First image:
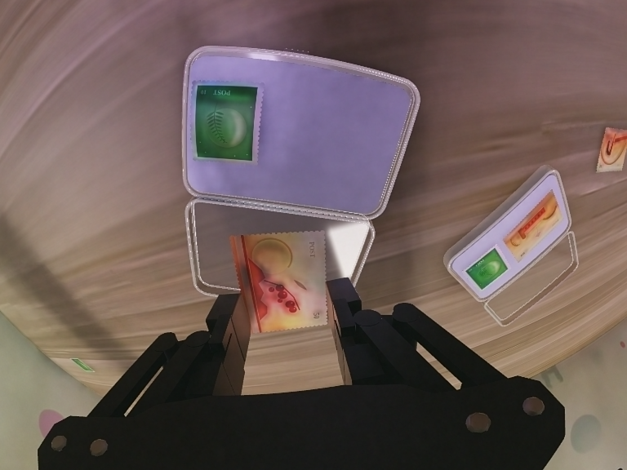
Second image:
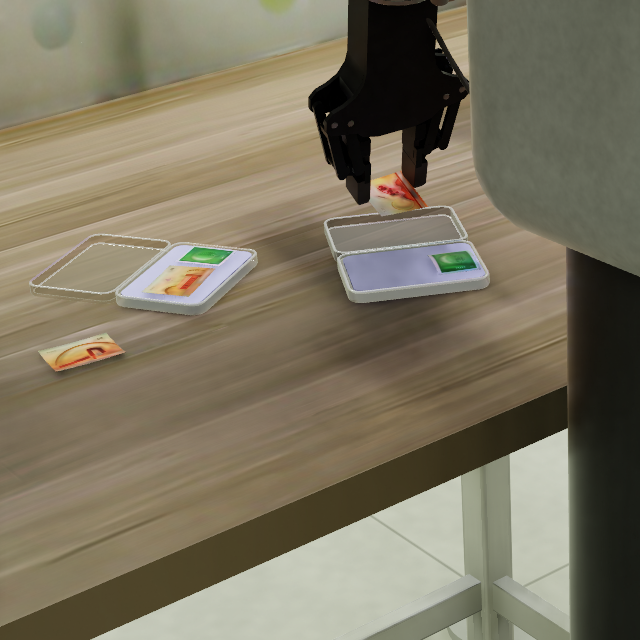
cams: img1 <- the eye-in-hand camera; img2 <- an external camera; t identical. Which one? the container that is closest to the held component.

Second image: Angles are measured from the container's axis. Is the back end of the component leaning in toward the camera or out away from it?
toward
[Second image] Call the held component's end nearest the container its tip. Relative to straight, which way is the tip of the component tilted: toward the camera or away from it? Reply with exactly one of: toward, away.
away
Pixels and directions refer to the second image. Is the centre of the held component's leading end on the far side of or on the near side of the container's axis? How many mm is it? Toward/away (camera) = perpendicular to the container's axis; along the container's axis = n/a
Far side, 13 mm
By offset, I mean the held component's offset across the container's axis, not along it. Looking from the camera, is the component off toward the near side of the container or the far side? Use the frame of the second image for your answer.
Far side
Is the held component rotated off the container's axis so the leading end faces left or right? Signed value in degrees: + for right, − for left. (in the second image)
-1
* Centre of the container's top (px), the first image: [282, 208]
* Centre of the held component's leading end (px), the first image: [282, 285]
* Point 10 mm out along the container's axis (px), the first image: [280, 222]
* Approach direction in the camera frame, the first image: [-0.04, -0.59, 0.81]
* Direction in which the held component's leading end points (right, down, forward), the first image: [-0.09, -0.40, 0.91]
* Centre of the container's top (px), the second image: [403, 247]
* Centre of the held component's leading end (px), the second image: [391, 195]
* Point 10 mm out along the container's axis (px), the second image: [402, 232]
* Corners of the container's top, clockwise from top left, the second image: [321, 219], [450, 204], [492, 278], [349, 295]
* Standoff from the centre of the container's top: 28 mm
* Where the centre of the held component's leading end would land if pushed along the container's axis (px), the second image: [394, 239]
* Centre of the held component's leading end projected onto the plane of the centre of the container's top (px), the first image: [285, 236]
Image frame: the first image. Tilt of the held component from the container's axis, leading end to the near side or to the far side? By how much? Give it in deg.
Far side, 13°
